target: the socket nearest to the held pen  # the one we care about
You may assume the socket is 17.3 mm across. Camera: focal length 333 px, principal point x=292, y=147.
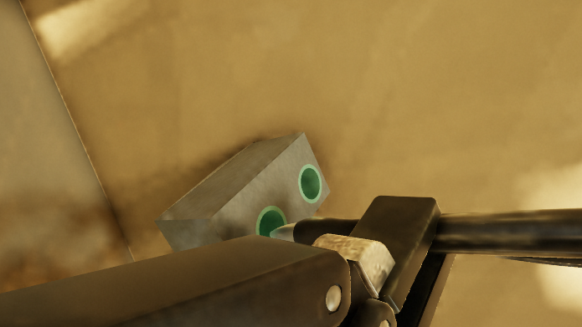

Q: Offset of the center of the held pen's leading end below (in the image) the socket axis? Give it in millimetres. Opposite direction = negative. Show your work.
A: Leading end at x=271, y=234, socket at x=272, y=229
Gap along the axis ≈ 5.8 mm
Pushed straight in, it lands at x=261, y=234
Its miss has a component of 5.4 px down in the image
Scale that way ≈ 2.27 px/mm
Offset = 5.4 / 2.27 = 2.4 mm
So: 2.4
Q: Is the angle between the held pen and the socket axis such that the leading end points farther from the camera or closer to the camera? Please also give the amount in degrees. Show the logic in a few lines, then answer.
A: If it were straight, the held pen would be seen about 47° from end-on
It's seen about 47° from end-on
Its back end leans 47 - 47 = 0°
So: 0°
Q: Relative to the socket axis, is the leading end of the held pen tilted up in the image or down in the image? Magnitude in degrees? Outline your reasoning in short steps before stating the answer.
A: Leading end at x=271, y=234
50 mm back along its center line: x=377, y=233
If it were straight, that would be at x=377, y=235
The difference has a component of 2.1 px up in the image
At about 3.03 px/mm, that's 2.1 / 3.03 = 0.7 mm
Its back end leans asin(0.7 / 50) = 1° that way, so its leading end points down in the image
So: down, 1°
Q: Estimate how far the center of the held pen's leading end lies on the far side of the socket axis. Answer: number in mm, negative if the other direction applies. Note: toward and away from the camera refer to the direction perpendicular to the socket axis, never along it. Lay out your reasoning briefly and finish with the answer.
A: Leading end at x=271, y=234, socket at x=272, y=229
Gap along the axis ≈ 5.8 mm
Pushed straight in, it lands at x=261, y=234
Its miss has a component of 10.8 px closer to the camera
Scale that way ≈ 1.53 px/mm
Offset = 10.8 / 1.53 = 7.1 mm
So: -7.1
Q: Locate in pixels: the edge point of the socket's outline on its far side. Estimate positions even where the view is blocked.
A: x=284, y=229
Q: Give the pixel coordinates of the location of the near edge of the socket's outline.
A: x=259, y=228
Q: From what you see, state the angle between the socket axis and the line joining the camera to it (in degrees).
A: 47°
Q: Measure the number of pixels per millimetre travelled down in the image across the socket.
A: 2.2
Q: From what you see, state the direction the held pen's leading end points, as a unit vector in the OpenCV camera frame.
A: [-0.77, 0.17, 0.62]
